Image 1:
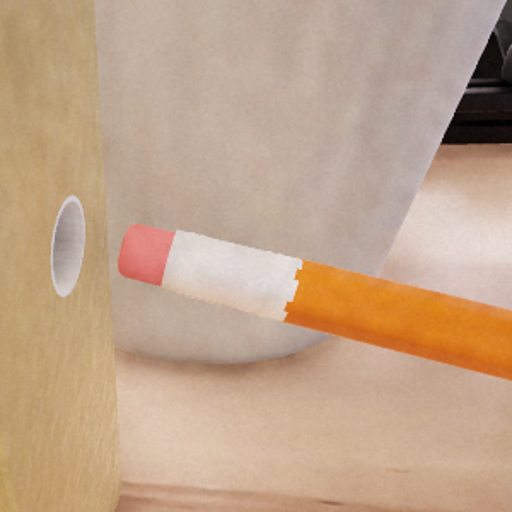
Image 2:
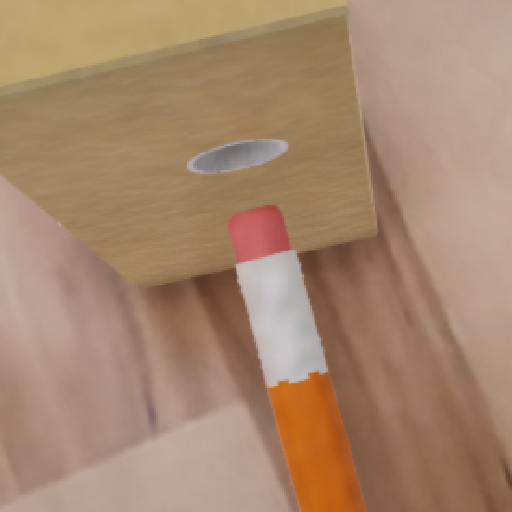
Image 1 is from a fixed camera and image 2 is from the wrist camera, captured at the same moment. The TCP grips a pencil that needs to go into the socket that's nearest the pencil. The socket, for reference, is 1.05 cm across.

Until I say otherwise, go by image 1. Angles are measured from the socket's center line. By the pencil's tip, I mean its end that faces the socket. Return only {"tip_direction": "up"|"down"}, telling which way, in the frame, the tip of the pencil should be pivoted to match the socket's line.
{"tip_direction": "down"}
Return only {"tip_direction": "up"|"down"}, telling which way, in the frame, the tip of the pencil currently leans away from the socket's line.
{"tip_direction": "up"}
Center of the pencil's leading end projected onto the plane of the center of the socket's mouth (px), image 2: (240, 154)
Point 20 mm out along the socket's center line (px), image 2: (274, 327)
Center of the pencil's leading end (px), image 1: (122, 248)
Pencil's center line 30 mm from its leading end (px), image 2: (322, 471)
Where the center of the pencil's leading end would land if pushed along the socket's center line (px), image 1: (69, 242)
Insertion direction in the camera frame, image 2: [-0.21, -0.95, 0.25]
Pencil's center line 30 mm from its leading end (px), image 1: (387, 314)
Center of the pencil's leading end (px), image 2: (252, 209)
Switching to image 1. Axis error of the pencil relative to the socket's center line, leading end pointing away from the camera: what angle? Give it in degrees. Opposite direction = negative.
-8
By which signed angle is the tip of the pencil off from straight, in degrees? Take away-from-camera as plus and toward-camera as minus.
-8°
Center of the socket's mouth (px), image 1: (68, 247)
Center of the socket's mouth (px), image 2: (237, 156)
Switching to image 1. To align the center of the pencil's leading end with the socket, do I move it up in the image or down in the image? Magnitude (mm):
Down, 0.5 mm
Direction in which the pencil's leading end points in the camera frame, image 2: [-0.26, -0.96, 0.07]
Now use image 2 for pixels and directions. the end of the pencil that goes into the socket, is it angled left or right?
left
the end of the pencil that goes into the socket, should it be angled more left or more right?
right
